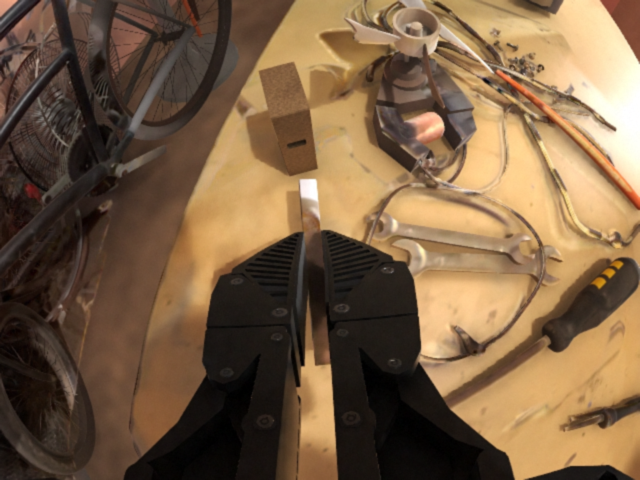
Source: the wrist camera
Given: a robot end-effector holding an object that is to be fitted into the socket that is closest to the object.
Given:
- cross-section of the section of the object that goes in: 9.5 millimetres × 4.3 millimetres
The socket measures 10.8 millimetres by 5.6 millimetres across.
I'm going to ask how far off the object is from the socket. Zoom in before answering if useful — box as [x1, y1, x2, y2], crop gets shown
[280, 130, 410, 260]
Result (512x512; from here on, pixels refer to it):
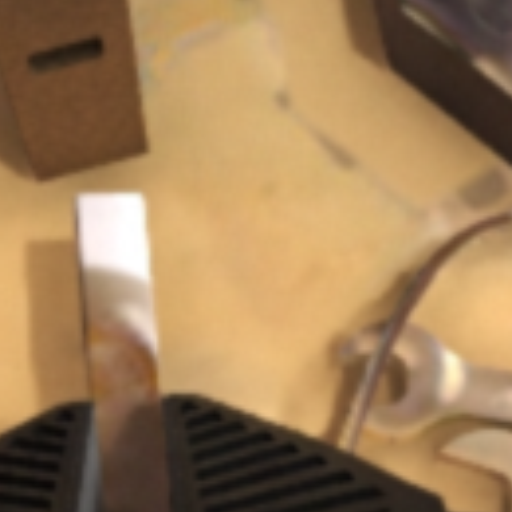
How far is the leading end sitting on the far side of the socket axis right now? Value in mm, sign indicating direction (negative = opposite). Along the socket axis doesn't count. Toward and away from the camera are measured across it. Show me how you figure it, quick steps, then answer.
Leading end at (107, 200), socket at (66, 55)
Gap along the axis ≈ 20.4 mm
Pushed straight in, it lands at (72, 77)
Its miss has a component of 22.8 px away from the camera
Scale that way ≈ 3.6 px/mm
Offset = 22.8 / 3.6 = 6.3 mm
=> 6.3
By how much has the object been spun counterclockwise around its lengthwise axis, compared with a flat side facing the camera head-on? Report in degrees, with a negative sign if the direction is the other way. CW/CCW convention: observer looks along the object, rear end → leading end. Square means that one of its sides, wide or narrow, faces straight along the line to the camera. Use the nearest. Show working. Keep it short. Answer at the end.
Across its leading end, its midline runs from (73, 201) to (141, 198)
Square to the camera, that would run from (73, 203) to (141, 197)
So it's rolled about 7° clockwise
=> -7
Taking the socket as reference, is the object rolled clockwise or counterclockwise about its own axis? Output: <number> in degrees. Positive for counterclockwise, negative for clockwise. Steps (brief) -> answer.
Across its leading end, its midline runs from (73, 201) to (141, 198)
Matched to the socket, that would run from (74, 203) to (141, 196)
So it's rolled about 10° clockwise
=> -10
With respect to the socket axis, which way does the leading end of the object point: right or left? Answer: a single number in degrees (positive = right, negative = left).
10
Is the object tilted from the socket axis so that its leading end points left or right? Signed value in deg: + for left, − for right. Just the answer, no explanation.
-10
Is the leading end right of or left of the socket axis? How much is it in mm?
0.0 mm
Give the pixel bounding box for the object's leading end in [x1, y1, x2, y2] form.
[73, 191, 143, 208]
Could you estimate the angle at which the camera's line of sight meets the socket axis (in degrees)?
58
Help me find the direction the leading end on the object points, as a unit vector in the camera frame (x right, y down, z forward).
[-0.09, -0.97, 0.24]
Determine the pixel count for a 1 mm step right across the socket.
7.2
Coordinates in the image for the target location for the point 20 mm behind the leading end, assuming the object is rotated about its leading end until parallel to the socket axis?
(145, 332)
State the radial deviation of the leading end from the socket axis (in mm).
6.3
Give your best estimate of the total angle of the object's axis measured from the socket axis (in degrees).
10
